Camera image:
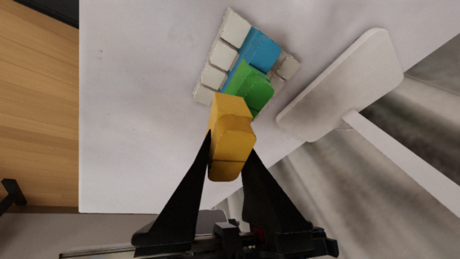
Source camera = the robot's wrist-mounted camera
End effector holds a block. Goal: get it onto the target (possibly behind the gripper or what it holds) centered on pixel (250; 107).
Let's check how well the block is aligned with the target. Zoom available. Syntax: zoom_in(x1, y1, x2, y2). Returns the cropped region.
zoom_in(150, 30, 340, 220)
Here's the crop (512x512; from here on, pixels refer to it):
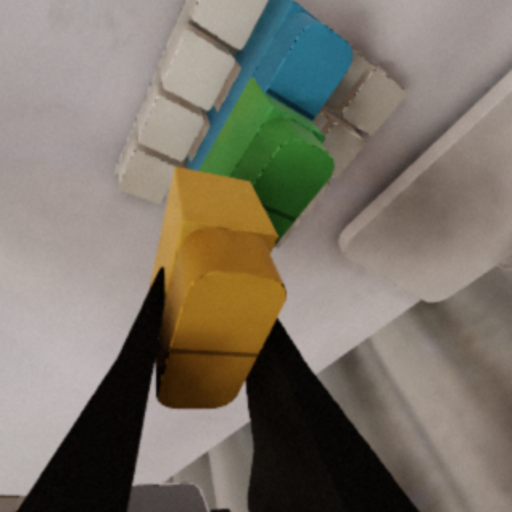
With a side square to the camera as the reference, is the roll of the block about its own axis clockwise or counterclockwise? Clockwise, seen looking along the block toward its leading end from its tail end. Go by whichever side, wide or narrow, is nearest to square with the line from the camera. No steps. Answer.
clockwise
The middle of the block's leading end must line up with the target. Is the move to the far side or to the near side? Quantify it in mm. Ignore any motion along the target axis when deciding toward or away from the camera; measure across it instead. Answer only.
1 mm to the near side
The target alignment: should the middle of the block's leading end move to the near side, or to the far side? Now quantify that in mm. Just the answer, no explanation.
1 mm to the near side
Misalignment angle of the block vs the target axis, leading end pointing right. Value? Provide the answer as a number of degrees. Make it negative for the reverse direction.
-1
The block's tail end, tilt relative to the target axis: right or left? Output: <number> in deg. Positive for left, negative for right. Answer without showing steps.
-1
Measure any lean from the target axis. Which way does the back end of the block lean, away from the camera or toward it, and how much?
Toward the camera, 6 degrees.
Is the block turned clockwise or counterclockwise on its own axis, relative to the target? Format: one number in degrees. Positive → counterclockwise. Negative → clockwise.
14
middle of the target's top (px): [271, 209]
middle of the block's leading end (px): [194, 242]
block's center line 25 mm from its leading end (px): [202, 281]
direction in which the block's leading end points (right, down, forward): [-0.15, -0.62, 0.77]
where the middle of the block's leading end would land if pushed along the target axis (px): [194, 237]
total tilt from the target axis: 6°
